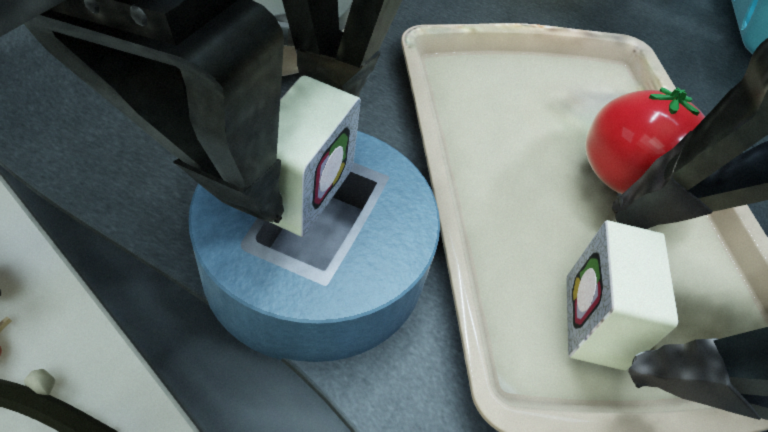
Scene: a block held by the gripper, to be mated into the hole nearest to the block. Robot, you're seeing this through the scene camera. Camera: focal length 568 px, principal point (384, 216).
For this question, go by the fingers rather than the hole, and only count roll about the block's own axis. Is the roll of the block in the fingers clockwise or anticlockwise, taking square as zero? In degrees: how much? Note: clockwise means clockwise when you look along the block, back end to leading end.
5° anticlockwise
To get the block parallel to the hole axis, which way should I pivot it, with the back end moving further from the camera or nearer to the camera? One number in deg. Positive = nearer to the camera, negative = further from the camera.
0
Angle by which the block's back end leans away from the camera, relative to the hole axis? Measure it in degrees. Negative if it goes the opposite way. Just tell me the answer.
0
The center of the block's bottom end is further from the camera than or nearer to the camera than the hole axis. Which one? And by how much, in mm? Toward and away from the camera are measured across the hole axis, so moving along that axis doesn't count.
6.2 mm further
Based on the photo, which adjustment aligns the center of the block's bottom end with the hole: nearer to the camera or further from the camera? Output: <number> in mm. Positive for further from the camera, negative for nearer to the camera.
-6.2
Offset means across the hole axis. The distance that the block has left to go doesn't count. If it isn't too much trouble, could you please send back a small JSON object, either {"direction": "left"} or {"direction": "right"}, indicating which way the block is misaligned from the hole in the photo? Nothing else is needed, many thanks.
{"direction": "left"}
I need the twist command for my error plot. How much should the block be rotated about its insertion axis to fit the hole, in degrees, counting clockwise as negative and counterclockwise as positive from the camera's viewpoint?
2°
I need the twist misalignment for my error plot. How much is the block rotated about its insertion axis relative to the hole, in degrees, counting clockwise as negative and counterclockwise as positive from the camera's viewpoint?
-2°
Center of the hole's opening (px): (318, 209)
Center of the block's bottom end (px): (302, 191)
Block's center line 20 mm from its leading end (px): (303, 151)
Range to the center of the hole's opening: 19.9 cm
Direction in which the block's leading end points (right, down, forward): [-0.13, 0.60, 0.79]
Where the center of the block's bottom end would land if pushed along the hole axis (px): (302, 195)
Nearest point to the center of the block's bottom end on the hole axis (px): (318, 205)
